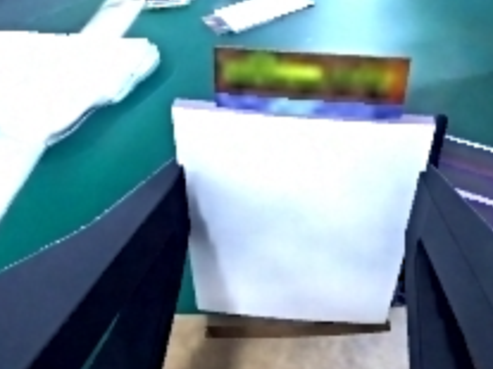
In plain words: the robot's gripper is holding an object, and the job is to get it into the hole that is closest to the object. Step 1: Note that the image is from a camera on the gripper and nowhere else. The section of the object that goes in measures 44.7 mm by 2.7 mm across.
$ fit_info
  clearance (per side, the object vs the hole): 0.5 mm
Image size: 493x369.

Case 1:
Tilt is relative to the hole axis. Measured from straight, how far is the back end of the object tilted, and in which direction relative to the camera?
9°, toward the camera
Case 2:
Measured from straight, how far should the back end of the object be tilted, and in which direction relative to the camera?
9°, away from the camera
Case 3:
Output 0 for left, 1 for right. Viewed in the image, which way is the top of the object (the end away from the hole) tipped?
1
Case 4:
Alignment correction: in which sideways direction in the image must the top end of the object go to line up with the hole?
Left
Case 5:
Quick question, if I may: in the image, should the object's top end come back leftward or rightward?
It should come back 10° leftward.
